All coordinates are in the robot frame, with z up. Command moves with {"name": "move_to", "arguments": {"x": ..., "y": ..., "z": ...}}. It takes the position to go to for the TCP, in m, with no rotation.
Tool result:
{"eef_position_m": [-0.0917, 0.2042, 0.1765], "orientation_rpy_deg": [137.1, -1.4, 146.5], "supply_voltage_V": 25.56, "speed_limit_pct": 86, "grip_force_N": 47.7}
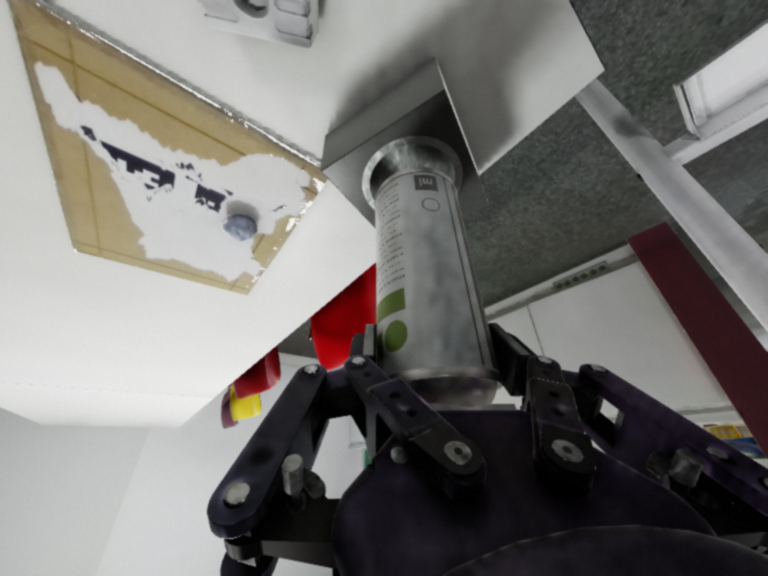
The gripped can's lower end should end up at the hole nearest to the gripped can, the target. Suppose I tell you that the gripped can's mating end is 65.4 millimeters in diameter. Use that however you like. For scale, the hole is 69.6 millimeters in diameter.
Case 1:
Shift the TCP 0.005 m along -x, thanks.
{"name": "move_to", "arguments": {"x": -0.0967, "y": 0.2042, "z": 0.1765}}
